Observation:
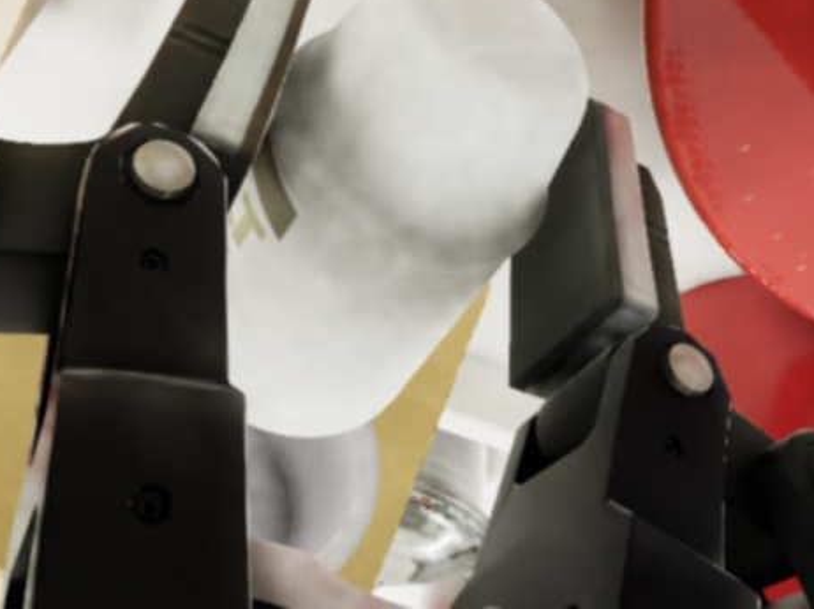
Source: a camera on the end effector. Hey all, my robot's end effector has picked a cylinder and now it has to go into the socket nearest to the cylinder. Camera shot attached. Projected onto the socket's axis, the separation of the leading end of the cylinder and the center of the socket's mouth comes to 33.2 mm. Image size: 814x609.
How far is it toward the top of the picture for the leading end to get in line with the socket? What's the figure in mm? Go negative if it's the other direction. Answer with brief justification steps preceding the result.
Leading end at [294, 310], socket at [247, 448]
Gap along the axis ≈ 33.2 mm
Pushed straight in, it lands at [237, 387]
Its miss has a component of 58.5 px toward the top of the picture
Scale that way ≈ 4.85 px/mm
Offset = 58.5 / 4.85 = 12.1 mm
Answer: -12.1

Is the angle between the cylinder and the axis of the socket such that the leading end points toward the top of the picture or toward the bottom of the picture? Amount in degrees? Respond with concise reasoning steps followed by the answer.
Leading end at [294, 310]
50 mm back along its center line: [423, 130]
If it were straight, that would be at [425, 133]
The difference has a component of 2.5 px toward the top of the picture
At about 5.58 px/mm, that's 2.5 / 5.58 = 0.4 mm
Its tail end leans asin(0.4 / 50) = 0° that way
Answer: 0°

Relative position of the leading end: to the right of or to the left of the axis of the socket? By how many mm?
left, 3.6 mm
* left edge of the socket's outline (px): [125, 427]
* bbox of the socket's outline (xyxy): [123, 339, 357, 578]
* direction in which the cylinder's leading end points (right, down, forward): [-0.43, 0.58, 0.70]
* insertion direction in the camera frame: [-0.43, 0.57, 0.70]
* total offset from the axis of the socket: 12.6 mm
